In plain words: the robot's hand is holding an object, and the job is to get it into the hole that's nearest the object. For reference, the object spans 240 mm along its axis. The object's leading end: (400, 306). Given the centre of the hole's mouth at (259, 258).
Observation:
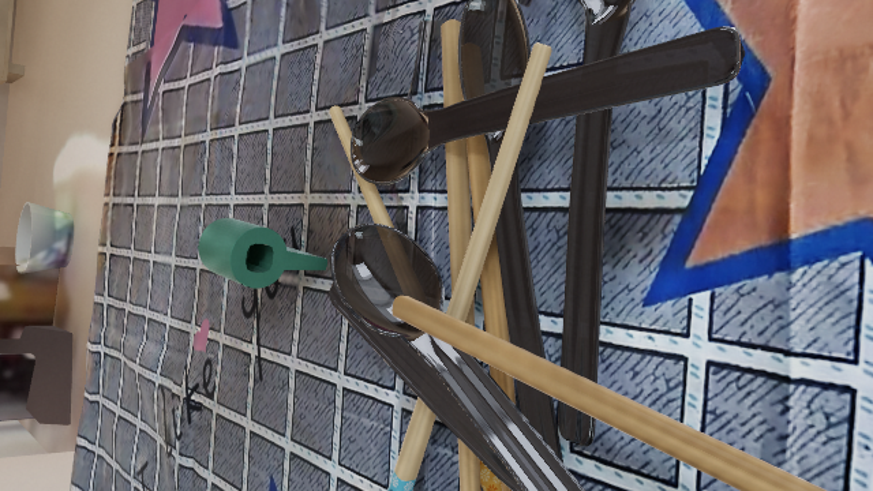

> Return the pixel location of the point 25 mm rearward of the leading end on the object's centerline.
(444, 327)
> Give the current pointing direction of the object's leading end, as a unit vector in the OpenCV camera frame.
[-0.57, -0.20, 0.80]
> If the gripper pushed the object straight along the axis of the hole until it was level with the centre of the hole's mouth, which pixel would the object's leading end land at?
(254, 255)
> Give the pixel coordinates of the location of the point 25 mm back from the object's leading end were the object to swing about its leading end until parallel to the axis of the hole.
(448, 322)
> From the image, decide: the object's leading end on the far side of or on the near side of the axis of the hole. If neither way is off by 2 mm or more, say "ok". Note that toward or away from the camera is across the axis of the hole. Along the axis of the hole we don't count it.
near side
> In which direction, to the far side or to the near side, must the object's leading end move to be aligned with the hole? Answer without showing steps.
far side
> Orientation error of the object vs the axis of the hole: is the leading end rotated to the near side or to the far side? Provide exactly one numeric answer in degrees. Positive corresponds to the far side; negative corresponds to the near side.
+1.4
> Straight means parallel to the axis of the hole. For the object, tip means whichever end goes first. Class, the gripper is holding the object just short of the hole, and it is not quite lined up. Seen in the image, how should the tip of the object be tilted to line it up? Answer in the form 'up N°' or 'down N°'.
down 3.9°
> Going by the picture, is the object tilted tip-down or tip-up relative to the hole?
tip-up
